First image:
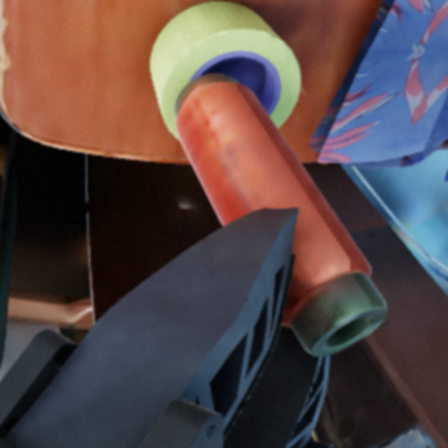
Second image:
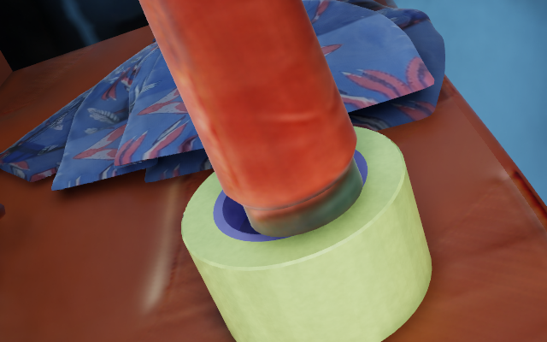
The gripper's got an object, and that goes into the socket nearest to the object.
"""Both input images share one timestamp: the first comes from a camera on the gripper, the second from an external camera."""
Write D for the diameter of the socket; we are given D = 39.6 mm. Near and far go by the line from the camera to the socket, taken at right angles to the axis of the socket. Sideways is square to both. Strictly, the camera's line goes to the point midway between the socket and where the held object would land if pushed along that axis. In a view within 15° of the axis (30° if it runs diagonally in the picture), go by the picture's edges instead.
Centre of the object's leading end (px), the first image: [210, 105]
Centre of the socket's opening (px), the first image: [234, 96]
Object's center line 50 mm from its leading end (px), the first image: [254, 177]
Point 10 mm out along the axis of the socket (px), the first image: [240, 108]
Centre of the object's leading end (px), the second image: [305, 198]
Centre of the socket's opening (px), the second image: [288, 187]
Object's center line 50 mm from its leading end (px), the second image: [231, 23]
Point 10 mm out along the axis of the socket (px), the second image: [277, 158]
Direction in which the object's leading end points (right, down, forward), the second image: [0.36, 0.82, 0.45]
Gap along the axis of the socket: 1.8 mm
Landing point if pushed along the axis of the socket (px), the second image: [307, 203]
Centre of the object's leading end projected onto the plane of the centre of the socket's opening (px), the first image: [209, 103]
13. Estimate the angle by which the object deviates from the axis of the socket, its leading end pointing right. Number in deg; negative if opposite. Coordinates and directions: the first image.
-4
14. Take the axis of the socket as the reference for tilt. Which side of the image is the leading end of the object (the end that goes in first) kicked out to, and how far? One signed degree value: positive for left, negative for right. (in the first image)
4°
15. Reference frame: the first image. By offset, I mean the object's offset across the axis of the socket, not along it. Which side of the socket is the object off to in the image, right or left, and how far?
Left, 11.0 mm
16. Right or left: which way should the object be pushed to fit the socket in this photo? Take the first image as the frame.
It should be pushed to the right.
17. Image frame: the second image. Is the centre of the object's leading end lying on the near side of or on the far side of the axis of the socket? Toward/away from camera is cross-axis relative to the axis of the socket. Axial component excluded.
Near side
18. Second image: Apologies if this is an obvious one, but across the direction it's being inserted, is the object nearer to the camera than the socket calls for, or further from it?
nearer
